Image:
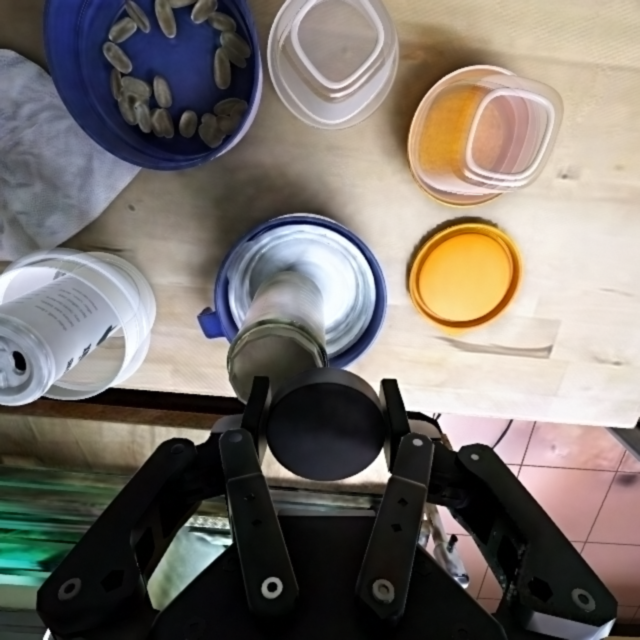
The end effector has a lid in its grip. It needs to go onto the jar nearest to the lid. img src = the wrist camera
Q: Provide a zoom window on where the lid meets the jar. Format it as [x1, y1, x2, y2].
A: [140, 290, 470, 620]
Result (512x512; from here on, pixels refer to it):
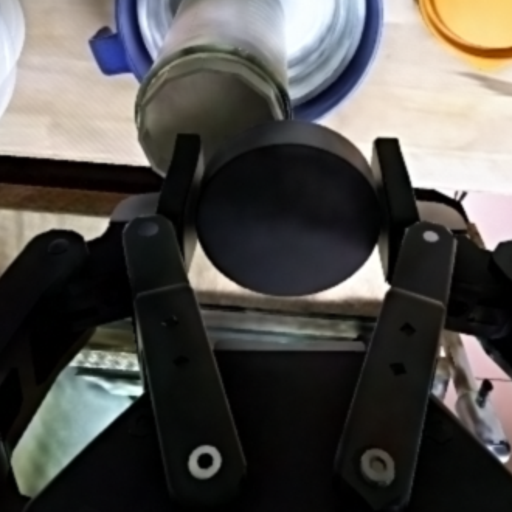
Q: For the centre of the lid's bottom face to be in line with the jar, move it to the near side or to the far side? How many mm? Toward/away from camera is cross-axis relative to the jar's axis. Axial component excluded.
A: 9 mm to the near side
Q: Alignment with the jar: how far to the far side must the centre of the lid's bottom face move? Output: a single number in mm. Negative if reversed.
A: -9
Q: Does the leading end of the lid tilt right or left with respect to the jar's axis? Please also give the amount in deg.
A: 1 degree right
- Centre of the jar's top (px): (210, 134)
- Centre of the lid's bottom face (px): (287, 197)
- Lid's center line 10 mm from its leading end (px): (288, 219)
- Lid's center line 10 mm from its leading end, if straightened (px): (288, 219)
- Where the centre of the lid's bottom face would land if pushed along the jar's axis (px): (286, 165)
